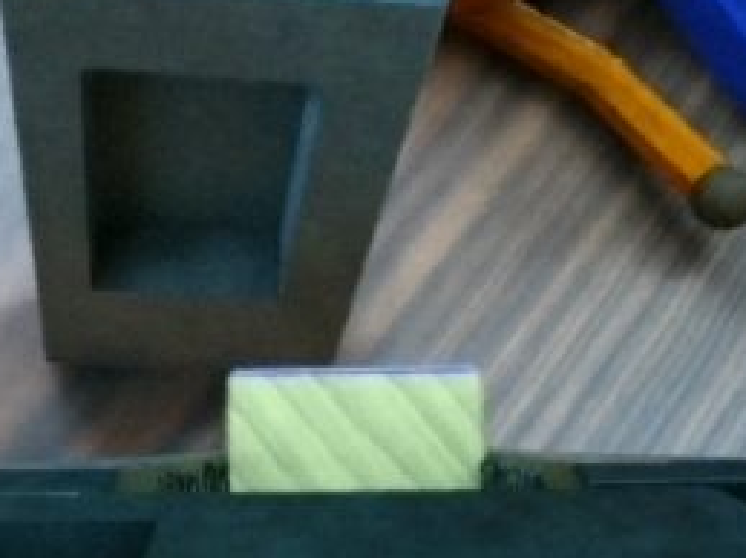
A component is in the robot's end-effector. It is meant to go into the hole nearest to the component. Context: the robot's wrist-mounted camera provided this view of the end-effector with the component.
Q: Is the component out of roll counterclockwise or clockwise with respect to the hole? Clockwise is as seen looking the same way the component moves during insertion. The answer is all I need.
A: counterclockwise
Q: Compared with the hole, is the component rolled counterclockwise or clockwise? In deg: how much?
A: 10 degrees counterclockwise
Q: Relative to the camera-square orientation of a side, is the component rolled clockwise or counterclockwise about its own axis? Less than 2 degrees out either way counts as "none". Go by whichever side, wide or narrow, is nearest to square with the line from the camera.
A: none
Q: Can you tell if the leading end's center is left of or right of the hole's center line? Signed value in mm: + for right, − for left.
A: 25.6
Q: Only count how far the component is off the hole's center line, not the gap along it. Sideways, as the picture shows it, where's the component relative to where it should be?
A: Too far right
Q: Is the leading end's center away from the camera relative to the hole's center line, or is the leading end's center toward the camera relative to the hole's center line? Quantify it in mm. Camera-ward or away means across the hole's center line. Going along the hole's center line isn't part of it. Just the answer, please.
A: 7.8 mm away
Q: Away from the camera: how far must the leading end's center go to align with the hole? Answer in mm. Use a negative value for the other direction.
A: -7.8
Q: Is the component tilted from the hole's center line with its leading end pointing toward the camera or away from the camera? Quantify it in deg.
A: 8 degrees toward
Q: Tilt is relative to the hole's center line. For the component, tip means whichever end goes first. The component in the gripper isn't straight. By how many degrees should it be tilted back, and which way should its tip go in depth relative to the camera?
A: 8°, tip away from the camera
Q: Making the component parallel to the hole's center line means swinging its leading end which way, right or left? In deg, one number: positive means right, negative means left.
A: 1
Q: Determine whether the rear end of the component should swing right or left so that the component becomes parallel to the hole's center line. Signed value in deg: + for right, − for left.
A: -1
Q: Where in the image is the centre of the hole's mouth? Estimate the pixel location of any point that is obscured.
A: (192, 200)
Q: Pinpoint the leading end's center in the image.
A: (359, 425)
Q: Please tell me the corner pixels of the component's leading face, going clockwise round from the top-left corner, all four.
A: (225, 368), (482, 363), (458, 467), (269, 469)
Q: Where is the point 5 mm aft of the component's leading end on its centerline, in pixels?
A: (359, 459)
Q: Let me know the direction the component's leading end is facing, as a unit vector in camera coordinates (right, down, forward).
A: [0.00, -0.91, 0.42]
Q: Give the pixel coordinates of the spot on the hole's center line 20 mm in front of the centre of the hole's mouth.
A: (185, 318)
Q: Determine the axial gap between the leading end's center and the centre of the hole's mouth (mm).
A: 32.6
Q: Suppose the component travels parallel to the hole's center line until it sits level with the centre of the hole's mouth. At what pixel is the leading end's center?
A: (356, 229)
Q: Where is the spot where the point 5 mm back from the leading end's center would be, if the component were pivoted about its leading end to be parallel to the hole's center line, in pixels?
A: (359, 458)
